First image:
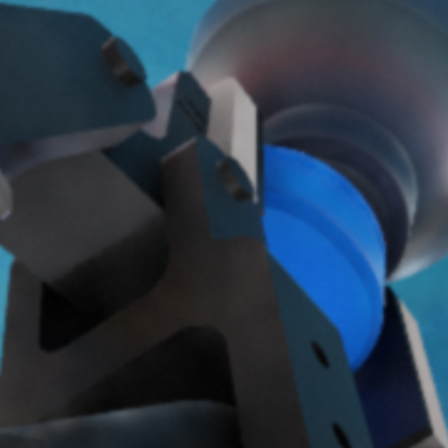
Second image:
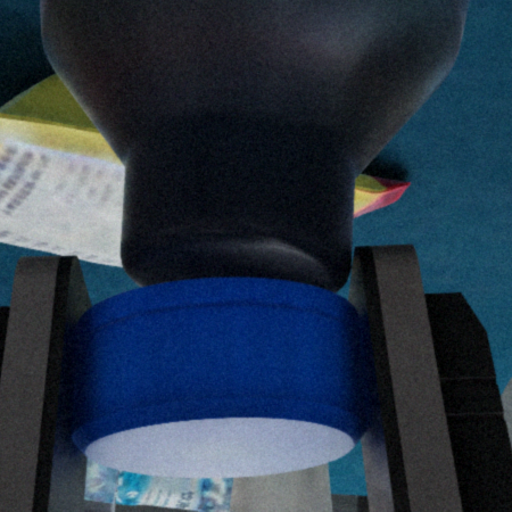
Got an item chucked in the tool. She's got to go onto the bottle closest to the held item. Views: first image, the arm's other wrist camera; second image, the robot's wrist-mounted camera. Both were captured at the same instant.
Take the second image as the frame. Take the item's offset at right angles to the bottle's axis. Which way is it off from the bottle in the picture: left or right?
Left
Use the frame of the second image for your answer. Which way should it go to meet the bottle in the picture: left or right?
Right
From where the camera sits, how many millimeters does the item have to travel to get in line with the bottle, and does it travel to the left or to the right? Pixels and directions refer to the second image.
1.8 mm, to the right
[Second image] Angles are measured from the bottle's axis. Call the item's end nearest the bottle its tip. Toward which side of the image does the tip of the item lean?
Left
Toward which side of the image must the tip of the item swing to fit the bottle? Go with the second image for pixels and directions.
Right
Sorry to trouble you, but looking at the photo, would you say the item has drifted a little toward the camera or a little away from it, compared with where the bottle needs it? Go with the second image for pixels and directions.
away
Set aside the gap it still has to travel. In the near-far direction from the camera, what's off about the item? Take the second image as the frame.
It's too far from the camera.
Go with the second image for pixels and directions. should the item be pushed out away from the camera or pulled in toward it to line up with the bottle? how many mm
pulled in toward the camera, 6.1 mm
